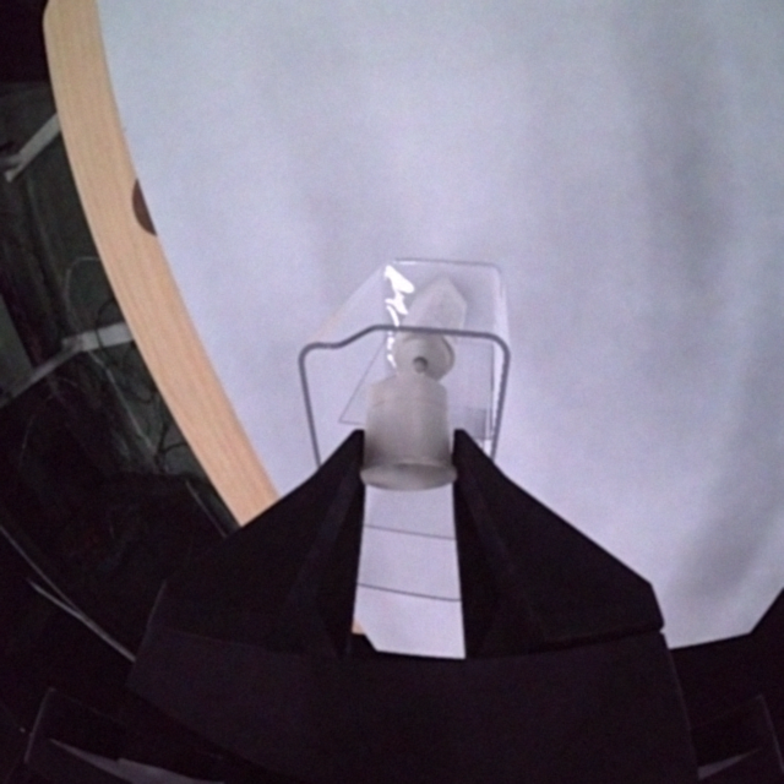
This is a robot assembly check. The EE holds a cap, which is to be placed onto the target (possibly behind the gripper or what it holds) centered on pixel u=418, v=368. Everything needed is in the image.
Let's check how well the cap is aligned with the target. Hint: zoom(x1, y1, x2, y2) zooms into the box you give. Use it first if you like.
zoom(310, 320, 530, 540)
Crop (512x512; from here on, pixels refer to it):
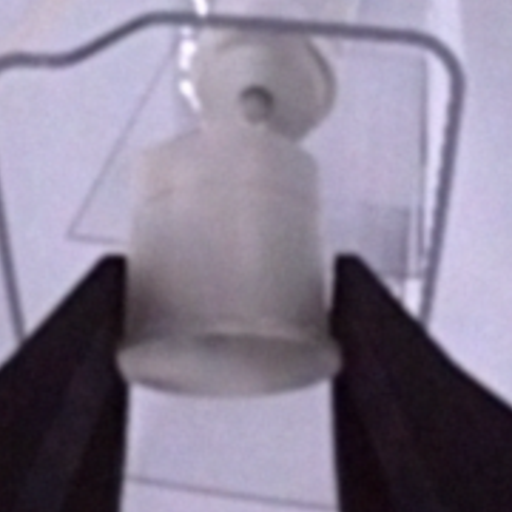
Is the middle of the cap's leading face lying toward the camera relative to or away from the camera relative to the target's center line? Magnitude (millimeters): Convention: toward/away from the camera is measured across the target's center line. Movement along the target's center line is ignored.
Toward, 3.2 mm
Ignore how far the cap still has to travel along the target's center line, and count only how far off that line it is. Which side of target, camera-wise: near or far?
Near.
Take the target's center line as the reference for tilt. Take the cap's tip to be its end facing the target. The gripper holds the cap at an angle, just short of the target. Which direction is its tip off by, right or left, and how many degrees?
Left, 18 degrees
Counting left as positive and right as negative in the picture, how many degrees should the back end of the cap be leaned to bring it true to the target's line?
18°
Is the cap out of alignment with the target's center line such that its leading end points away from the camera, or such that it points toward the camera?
Toward
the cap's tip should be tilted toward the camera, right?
no
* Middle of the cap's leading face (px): [226, 172]
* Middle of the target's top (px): [252, 113]
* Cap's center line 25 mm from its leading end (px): [226, 359]
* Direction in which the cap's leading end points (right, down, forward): [0.02, -0.87, 0.49]
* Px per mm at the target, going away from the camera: 5.7
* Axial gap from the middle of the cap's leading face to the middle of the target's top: 21.4 mm
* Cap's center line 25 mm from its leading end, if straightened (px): [181, 297]
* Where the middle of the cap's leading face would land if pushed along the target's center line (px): [255, 94]
